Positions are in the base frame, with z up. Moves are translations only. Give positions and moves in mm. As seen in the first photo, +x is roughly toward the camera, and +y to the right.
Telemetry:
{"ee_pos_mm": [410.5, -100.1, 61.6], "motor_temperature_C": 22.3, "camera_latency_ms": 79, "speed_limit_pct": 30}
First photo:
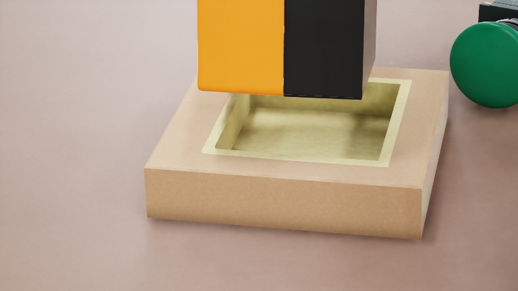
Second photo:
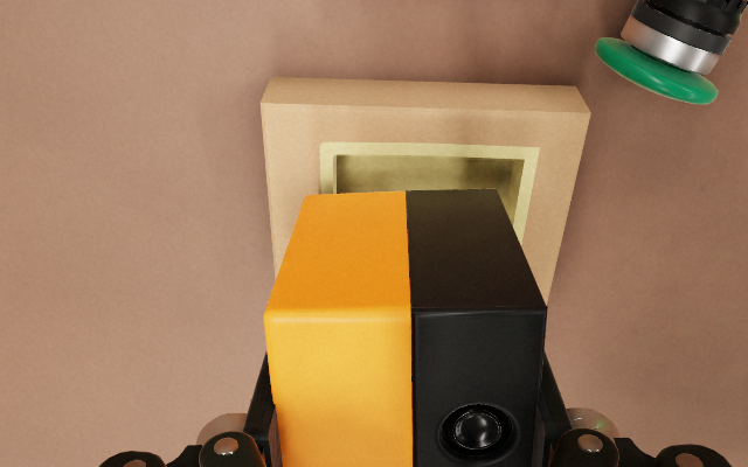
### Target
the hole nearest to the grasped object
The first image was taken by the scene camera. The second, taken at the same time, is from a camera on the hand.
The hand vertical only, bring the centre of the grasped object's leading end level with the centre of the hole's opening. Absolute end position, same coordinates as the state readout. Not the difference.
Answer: [410.5, -100.1, 42.7]
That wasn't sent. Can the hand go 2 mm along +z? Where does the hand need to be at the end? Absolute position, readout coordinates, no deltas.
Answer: [410.5, -100.1, 63.6]
